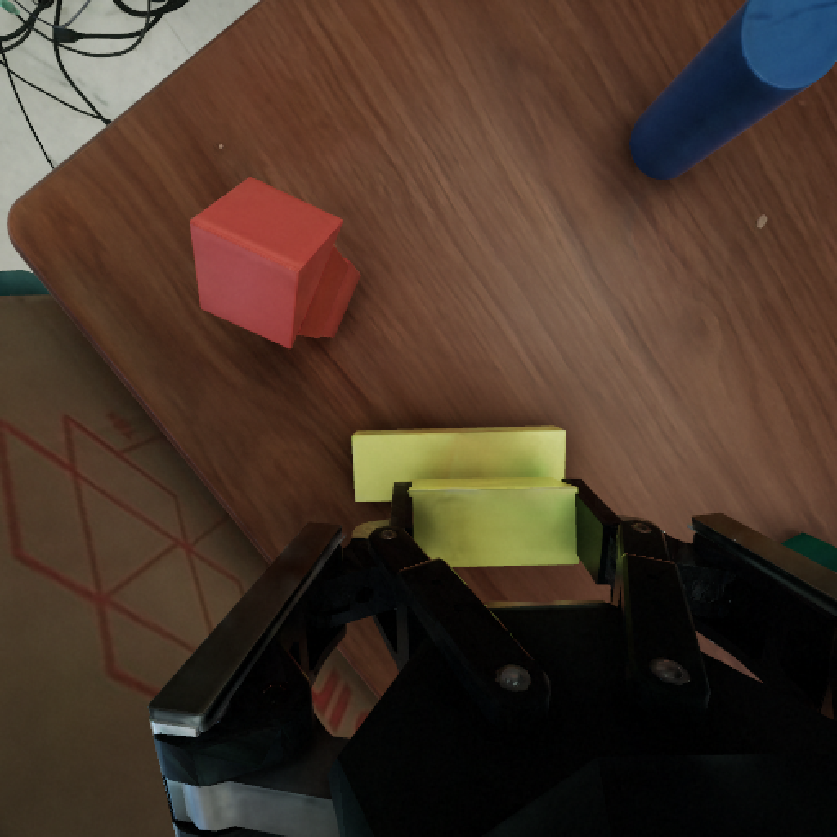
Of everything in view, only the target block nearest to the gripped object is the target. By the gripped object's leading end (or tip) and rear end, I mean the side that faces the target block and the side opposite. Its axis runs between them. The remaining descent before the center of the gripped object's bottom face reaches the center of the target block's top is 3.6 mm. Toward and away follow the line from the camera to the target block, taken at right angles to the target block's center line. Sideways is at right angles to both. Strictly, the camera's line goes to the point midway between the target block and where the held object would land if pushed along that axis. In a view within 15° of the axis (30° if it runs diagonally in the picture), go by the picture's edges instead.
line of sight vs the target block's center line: 15.8°
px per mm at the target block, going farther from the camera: 2.3
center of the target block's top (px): x=459, y=466
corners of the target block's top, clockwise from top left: x=351, y=434, x=566, y=429, x=564, y=497, x=354, y=503
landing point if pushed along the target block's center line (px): x=479, y=507
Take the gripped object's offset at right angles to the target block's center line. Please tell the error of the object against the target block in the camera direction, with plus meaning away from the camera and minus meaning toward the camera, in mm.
+20.1 mm
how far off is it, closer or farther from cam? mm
farther, 20.1 mm
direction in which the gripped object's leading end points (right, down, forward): [-0.02, -0.01, 1.00]
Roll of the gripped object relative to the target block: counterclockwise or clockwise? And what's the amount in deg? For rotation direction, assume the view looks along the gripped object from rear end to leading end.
clockwise, 0.5°
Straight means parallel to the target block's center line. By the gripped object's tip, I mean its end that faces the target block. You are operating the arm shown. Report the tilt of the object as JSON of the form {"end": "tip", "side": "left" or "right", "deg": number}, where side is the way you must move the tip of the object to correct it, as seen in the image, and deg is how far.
{"end": "tip", "side": "right", "deg": 3.4}
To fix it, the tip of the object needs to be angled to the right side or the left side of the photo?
It needs to be angled to the right side.
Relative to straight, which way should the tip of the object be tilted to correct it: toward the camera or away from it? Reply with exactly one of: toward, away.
toward
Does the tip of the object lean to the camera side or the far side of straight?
It leans to the far side, by 6.8°.
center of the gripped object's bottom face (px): x=480, y=510
